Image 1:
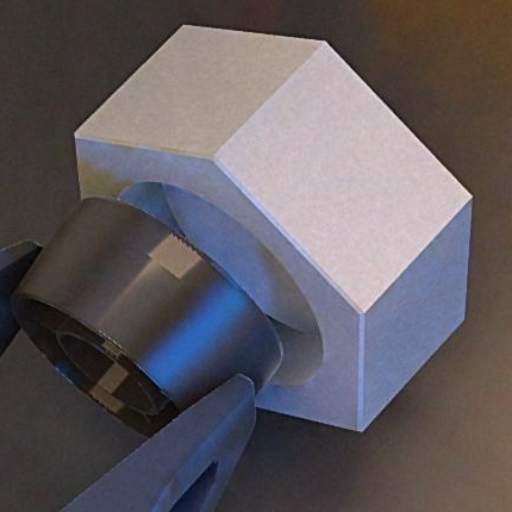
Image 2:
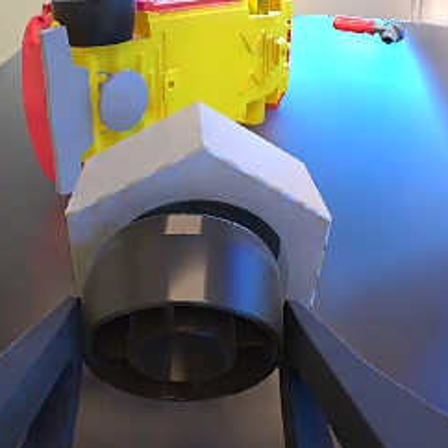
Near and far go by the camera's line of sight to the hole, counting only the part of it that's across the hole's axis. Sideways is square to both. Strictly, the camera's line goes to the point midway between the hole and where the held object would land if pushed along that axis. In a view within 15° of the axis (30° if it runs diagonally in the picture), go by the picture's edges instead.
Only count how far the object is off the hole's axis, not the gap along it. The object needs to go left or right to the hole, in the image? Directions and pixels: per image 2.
Right
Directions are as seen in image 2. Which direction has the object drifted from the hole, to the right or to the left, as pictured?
It has drifted to the left.
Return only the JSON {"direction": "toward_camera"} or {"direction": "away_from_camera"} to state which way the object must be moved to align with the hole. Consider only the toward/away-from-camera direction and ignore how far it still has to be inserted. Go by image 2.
{"direction": "away_from_camera"}
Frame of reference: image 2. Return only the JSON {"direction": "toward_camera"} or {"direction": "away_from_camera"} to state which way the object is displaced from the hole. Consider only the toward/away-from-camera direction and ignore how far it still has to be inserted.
{"direction": "toward_camera"}
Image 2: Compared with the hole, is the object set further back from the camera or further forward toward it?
Further forward
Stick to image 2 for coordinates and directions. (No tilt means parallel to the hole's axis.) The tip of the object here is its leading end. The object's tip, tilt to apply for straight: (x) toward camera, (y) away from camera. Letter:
y
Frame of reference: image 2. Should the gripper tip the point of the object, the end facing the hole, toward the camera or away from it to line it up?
Away from it
